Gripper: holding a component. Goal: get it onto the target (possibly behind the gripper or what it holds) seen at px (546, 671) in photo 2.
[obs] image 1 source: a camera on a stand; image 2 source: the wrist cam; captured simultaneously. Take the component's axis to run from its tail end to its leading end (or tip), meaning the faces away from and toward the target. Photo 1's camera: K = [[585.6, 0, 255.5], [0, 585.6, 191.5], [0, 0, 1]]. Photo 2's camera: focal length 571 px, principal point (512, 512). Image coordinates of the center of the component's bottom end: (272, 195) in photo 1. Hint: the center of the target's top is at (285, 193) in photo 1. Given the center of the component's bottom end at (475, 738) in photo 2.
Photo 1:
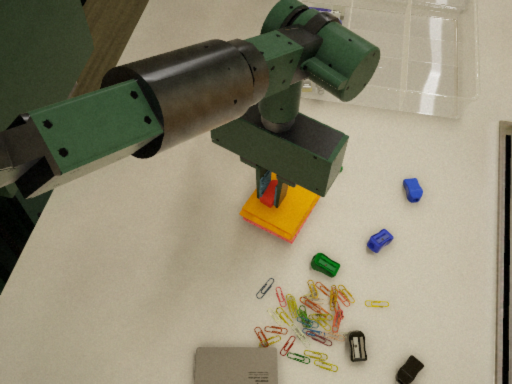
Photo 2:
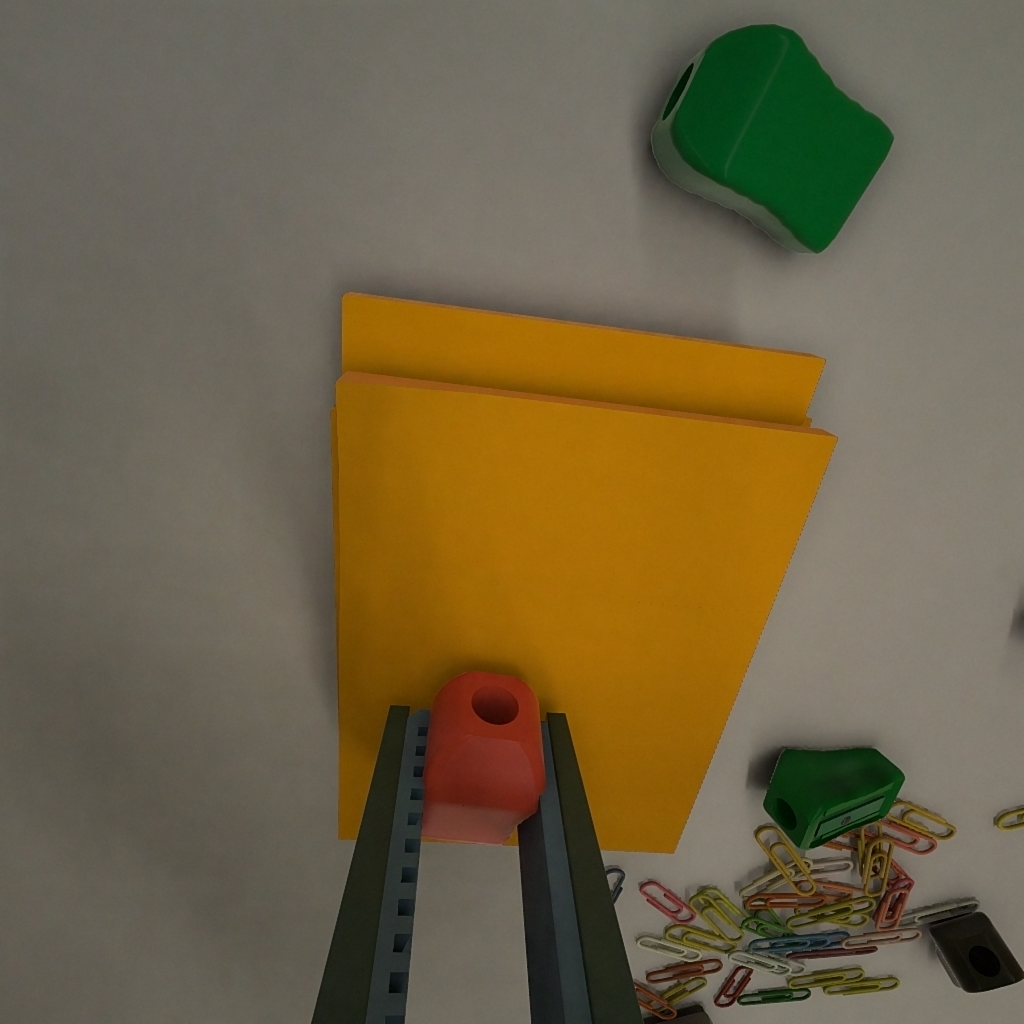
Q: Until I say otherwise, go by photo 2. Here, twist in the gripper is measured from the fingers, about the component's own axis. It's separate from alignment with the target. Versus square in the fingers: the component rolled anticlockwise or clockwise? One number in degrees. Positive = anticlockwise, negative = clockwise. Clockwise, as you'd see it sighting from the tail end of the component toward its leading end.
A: -6
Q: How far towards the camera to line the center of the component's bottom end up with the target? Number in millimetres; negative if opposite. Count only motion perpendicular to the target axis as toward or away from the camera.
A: 12
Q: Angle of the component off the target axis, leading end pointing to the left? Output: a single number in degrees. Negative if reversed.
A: -1
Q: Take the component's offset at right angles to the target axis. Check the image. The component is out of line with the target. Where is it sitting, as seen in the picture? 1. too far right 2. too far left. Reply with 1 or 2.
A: 2
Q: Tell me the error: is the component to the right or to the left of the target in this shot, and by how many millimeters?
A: To the left, 14 millimeters
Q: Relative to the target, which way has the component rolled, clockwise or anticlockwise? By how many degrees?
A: Clockwise, 6°
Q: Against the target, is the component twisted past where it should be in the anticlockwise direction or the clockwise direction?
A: clockwise
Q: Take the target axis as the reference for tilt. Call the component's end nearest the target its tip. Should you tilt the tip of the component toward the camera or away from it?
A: away
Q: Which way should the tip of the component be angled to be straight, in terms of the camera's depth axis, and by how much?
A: Away from the camera, 4°
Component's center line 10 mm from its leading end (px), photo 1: (272, 192)
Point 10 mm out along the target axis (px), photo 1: (285, 189)
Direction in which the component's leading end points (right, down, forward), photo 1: [0.04, 0.48, 0.88]
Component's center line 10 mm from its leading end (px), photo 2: (473, 786)
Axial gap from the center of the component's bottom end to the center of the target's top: 4 mm
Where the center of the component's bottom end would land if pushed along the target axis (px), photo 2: (475, 723)
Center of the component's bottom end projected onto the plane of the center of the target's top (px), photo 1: (272, 197)
